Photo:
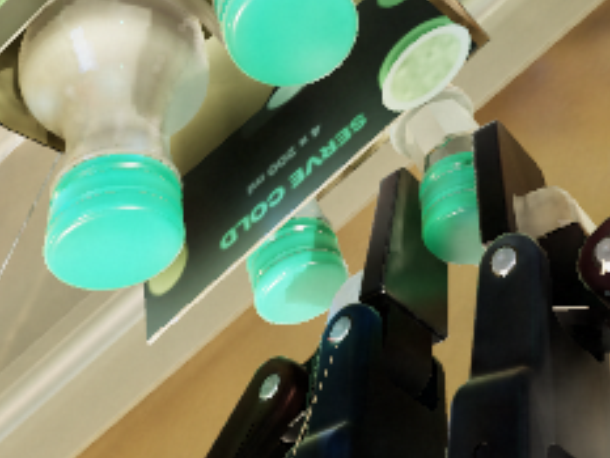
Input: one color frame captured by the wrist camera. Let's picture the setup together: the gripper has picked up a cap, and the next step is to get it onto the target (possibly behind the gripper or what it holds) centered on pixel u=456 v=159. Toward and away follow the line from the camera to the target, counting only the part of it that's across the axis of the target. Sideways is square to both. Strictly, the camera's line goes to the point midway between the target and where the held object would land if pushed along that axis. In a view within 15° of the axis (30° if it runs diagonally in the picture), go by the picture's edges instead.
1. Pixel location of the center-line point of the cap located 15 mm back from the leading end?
(474, 231)
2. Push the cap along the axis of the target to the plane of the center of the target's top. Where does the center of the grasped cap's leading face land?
(456, 166)
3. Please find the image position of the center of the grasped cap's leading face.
(468, 183)
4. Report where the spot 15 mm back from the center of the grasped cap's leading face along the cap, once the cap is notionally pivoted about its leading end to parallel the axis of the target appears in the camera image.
(495, 225)
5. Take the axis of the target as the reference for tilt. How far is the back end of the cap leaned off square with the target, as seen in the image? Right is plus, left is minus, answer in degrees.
-21°
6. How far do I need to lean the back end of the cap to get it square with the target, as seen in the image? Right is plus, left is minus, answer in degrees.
21°
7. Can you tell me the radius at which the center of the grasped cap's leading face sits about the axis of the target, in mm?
2.6 mm
